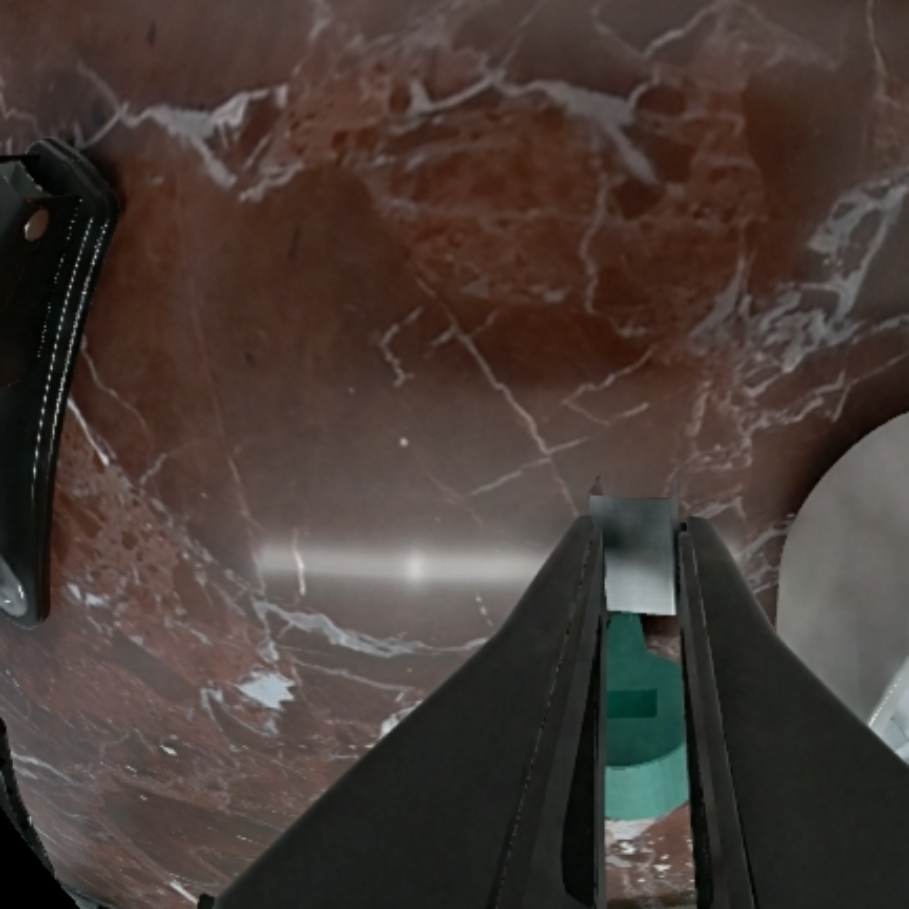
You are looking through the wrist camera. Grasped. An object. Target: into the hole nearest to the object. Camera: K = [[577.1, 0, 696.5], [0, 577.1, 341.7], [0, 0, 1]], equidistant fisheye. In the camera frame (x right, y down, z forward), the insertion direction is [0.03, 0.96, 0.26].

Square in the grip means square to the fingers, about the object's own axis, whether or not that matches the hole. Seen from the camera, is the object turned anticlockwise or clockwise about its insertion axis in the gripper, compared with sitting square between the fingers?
Clockwise

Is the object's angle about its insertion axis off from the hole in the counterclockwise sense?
No.

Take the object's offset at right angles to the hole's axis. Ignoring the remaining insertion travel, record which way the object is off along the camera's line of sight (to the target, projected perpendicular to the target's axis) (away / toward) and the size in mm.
Toward, 5.4 mm

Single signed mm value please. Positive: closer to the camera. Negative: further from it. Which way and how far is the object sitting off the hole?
5.4

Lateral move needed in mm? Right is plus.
-6.9 mm

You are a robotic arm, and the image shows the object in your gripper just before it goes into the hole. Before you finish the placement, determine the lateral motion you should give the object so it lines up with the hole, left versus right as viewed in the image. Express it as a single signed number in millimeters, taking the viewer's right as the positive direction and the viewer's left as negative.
-6.9 mm
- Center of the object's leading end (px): (642, 601)
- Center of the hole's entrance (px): (621, 704)
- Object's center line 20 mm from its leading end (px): (634, 504)
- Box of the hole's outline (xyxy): [585, 689, 657, 718]
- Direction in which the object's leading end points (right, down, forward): [0.02, 0.96, 0.26]
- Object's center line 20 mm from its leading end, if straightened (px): (632, 504)
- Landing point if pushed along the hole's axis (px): (656, 718)
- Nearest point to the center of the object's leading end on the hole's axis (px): (601, 586)
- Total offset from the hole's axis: 8.7 mm
